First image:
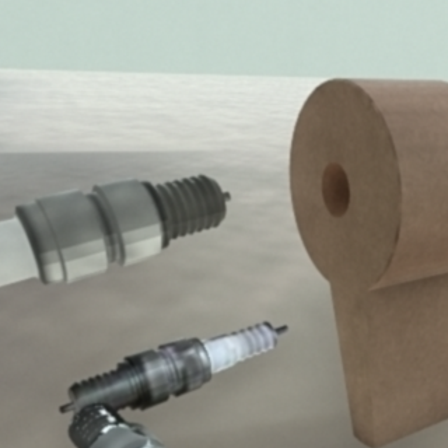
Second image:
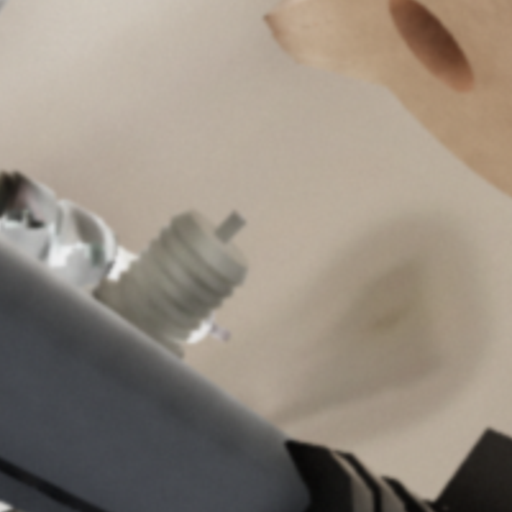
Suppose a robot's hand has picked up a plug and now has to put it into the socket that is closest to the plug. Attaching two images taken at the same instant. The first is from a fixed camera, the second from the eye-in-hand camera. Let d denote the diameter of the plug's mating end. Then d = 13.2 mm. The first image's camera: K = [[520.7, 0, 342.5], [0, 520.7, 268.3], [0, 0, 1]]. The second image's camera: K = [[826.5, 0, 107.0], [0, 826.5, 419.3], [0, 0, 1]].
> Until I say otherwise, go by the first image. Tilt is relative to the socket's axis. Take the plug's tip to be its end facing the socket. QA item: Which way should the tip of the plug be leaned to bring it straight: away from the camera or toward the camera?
The tip should be leaned 6° toward the camera.

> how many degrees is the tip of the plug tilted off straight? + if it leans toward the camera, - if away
-6°

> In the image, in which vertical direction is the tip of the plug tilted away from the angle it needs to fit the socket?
Up

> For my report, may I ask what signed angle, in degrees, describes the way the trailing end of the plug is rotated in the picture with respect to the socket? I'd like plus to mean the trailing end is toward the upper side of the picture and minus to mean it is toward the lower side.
-8°

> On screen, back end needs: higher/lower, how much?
Higher, 8°

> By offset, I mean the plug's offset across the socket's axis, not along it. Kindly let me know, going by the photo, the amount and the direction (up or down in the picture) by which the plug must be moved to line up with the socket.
Down, 1.5 mm

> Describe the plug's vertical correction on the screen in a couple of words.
Move it down

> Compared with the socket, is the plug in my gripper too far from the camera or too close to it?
It's too far from the camera.

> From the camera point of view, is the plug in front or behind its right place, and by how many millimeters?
Behind, 0.6 mm

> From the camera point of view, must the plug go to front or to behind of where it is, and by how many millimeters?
To front, 0.6 mm
